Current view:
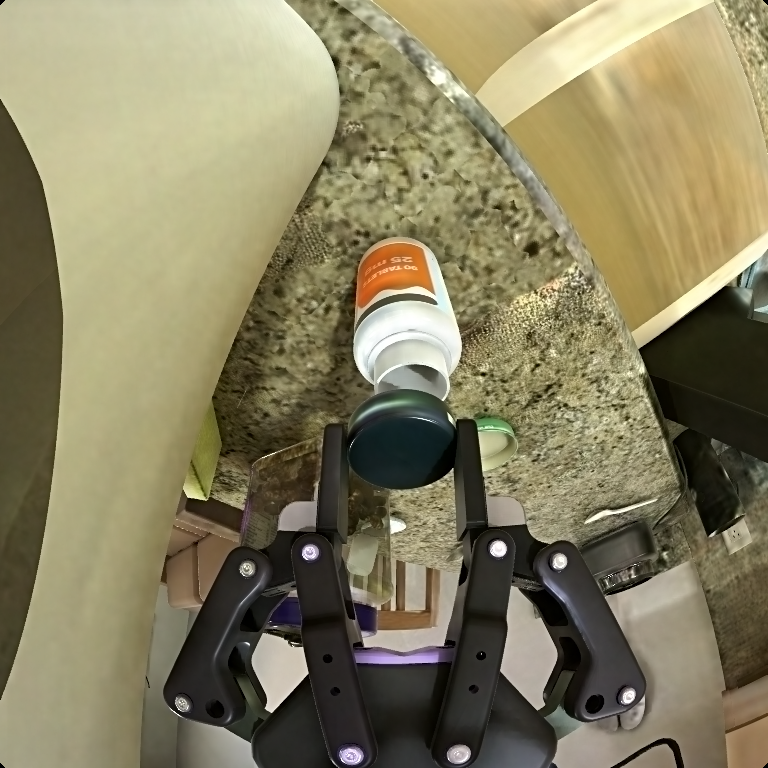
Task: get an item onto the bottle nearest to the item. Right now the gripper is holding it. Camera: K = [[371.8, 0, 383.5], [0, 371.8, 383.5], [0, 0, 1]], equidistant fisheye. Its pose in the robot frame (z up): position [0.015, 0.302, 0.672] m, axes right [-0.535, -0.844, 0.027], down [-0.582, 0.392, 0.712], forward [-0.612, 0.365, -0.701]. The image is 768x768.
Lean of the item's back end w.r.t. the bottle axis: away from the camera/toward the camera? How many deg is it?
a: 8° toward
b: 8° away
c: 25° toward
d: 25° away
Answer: a
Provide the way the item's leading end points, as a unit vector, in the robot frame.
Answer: [-0.12, 0.06, -0.99]
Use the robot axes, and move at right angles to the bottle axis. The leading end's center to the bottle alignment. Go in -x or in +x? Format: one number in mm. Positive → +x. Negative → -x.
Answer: -4.7
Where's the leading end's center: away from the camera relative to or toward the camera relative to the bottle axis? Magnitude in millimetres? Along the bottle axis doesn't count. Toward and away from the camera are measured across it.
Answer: toward, 2.5 mm
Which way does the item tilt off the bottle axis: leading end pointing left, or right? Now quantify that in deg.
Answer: 0°
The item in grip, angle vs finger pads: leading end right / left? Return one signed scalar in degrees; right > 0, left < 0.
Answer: -2
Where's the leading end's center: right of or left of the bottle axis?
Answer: left
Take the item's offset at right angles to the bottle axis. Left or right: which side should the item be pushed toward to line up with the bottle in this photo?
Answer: right
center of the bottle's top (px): [412, 390]
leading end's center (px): [402, 430]
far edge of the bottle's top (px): [414, 414]
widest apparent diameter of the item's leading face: 108 px
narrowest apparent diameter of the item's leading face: 77 px
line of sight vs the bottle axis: 47°
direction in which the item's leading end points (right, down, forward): [-0.01, -0.61, 0.79]
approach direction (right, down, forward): [-0.03, -0.71, 0.70]
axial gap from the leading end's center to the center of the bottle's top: 22.4 mm
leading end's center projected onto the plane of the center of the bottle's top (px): [398, 387]
